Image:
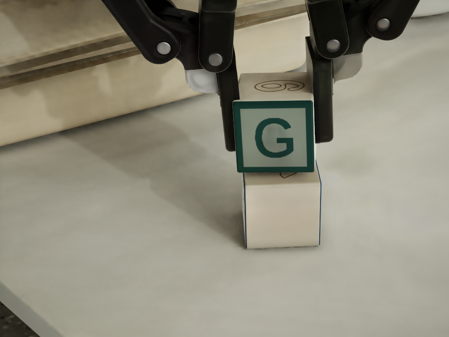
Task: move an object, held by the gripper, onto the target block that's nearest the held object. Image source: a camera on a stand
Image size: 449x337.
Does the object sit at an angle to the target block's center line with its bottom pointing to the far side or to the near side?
Near side
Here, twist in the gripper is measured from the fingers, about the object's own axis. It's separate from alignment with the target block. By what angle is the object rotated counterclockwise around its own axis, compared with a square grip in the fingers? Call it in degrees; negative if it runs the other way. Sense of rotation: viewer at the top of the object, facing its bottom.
-8.1
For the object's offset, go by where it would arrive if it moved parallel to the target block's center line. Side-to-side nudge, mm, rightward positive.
0.7 mm
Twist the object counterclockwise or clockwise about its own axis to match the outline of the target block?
Counterclockwise
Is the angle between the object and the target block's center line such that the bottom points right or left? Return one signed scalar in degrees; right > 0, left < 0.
2.1
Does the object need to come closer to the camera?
Yes.
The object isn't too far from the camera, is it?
Yes, it is.
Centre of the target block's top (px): (279, 164)
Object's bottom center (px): (278, 156)
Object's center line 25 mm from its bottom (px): (275, 97)
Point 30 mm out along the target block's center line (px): (279, 96)
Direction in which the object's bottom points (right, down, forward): [0.07, 0.89, 0.45]
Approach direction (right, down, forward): [0.03, 0.86, 0.51]
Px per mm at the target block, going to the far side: 1.3
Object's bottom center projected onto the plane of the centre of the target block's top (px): (278, 162)
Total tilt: 4.4°
